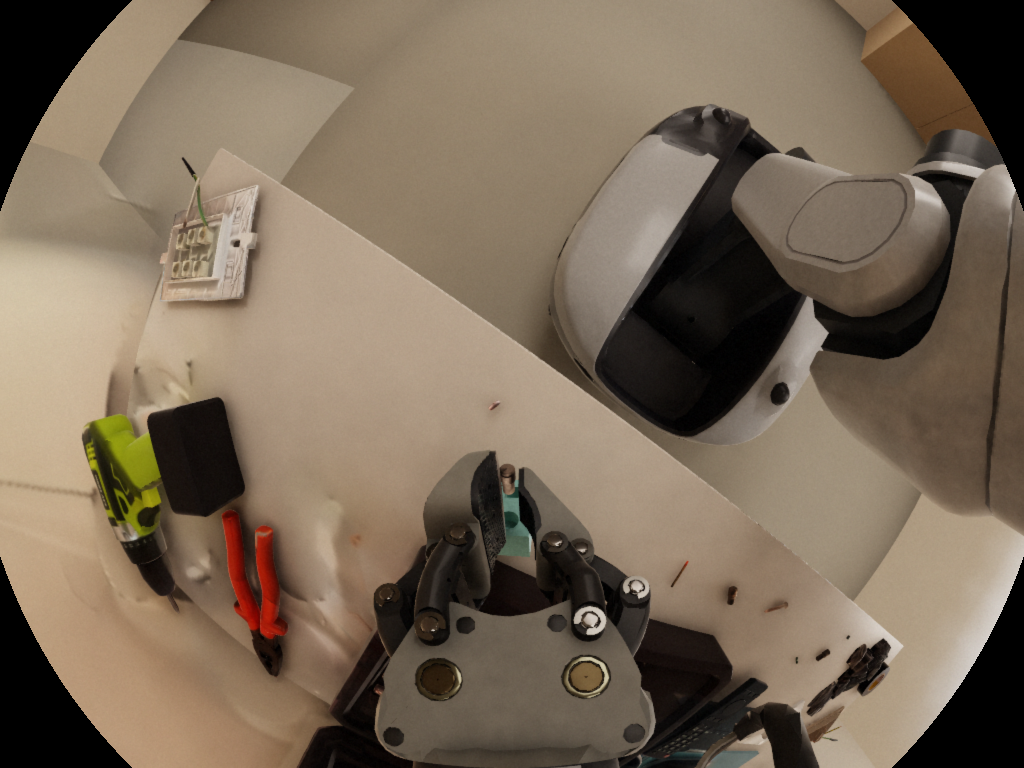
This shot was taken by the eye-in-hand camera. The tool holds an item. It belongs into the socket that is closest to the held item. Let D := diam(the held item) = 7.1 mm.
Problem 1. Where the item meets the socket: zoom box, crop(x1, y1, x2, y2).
crop(460, 440, 570, 550)
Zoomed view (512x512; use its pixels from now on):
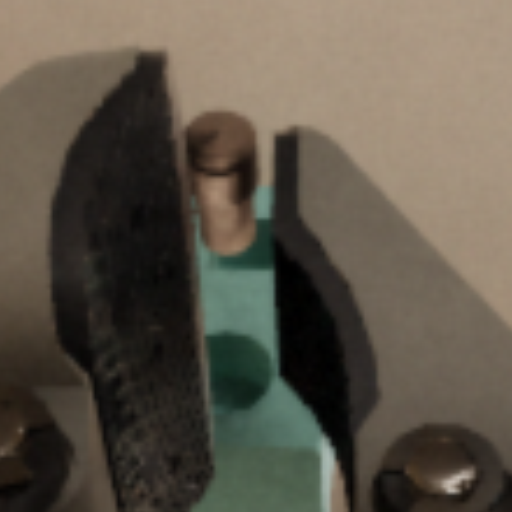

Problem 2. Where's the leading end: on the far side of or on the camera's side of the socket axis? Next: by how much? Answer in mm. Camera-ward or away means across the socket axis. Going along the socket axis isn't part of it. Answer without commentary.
2.7 mm to the far side

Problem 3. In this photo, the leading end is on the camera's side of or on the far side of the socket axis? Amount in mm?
2.7 mm to the far side

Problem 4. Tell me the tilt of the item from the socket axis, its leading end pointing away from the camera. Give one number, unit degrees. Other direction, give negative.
-2

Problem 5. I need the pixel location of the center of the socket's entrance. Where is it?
[224, 372]

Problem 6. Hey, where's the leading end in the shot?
[227, 236]

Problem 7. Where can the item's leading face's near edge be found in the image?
[230, 258]

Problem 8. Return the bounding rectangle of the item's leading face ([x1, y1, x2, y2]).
[199, 215, 256, 258]

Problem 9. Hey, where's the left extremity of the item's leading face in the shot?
[199, 239]

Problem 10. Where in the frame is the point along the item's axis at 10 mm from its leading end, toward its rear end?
[222, 173]

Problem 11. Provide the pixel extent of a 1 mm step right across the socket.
9.1

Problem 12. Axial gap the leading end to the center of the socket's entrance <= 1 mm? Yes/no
no

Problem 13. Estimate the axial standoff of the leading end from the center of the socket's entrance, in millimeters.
21.3

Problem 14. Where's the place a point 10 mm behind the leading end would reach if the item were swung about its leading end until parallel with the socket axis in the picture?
[221, 175]
